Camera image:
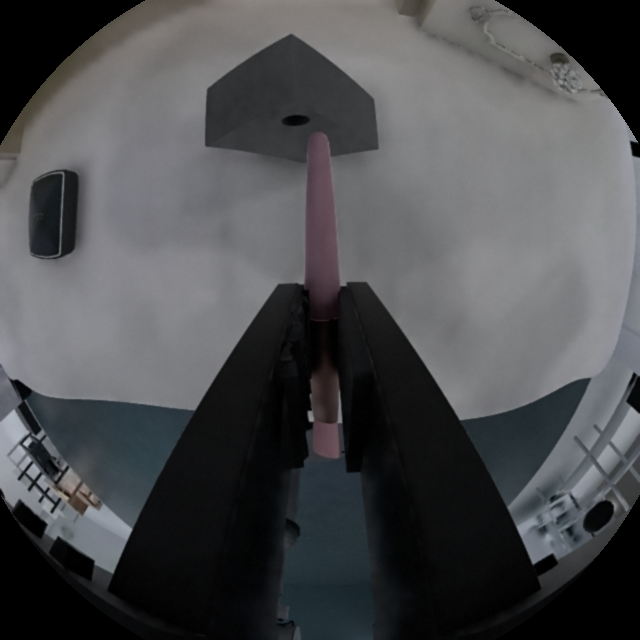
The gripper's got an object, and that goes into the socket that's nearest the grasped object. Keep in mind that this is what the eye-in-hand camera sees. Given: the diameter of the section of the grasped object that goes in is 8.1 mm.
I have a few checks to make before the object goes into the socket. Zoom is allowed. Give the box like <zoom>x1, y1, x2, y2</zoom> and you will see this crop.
<zoom>240, 70, 440, 270</zoom>
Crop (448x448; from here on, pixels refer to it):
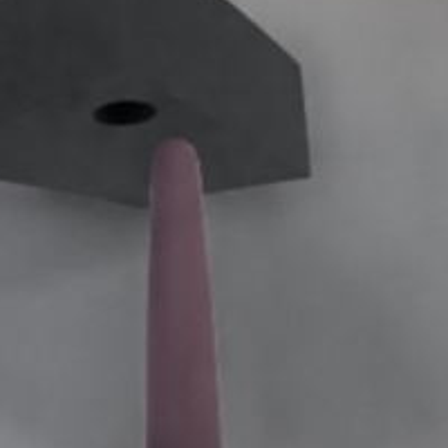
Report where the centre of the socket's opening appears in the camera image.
[124, 113]
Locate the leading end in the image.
[175, 141]
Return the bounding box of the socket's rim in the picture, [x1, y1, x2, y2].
[91, 100, 157, 125]
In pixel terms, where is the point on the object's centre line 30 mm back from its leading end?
[181, 366]
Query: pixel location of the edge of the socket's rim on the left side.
[91, 116]
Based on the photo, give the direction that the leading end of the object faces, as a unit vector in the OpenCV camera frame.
[-0.03, -0.93, -0.35]
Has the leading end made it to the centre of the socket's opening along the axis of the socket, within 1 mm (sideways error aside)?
no
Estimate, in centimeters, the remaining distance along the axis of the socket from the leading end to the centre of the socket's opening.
0.66 cm
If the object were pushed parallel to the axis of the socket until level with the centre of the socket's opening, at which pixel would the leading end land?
[172, 98]
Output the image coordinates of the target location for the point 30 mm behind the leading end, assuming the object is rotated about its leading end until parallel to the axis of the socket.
[186, 366]
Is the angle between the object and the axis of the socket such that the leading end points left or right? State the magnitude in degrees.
right, 1°
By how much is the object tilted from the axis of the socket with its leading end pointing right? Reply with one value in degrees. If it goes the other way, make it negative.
1
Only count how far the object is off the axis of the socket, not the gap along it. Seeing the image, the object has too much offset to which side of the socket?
The right
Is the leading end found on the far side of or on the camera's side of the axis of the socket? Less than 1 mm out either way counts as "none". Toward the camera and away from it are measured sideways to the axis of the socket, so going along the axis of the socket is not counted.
camera's side
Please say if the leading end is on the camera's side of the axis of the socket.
yes
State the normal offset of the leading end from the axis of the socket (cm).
0.76 cm
